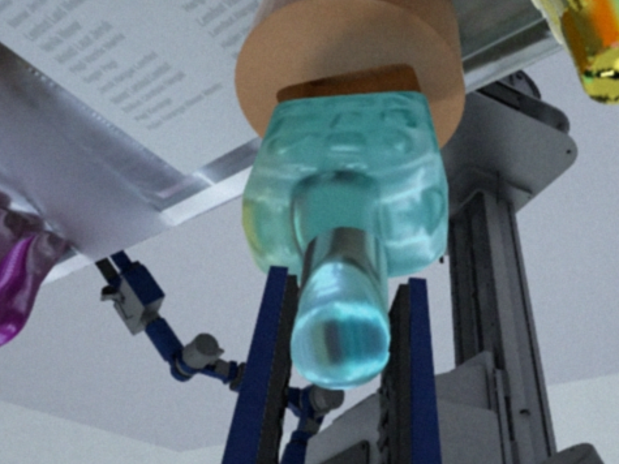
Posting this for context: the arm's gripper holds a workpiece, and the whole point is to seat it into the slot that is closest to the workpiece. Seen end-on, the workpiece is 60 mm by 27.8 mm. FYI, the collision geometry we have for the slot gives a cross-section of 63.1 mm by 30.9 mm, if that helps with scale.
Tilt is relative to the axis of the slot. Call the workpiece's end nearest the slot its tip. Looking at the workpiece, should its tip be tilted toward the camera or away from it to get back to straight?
toward

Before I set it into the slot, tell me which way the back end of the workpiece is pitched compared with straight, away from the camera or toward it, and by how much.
Toward the camera by 15°

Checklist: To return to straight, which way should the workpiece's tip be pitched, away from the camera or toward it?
The tip should be pitched 15° toward the camera.

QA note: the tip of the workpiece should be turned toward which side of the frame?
Right

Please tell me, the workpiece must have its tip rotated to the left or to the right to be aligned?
To the right.

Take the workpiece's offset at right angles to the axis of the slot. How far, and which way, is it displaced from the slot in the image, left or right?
2 mm right

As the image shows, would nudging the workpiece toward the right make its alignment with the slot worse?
Yes

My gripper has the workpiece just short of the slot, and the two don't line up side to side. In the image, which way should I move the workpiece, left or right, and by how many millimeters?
Left, 2 mm

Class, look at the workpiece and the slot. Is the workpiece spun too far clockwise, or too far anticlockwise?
clockwise

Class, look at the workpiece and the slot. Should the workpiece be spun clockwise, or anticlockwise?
anticlockwise

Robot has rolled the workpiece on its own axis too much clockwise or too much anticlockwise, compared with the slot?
clockwise

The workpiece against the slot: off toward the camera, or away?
toward the camera
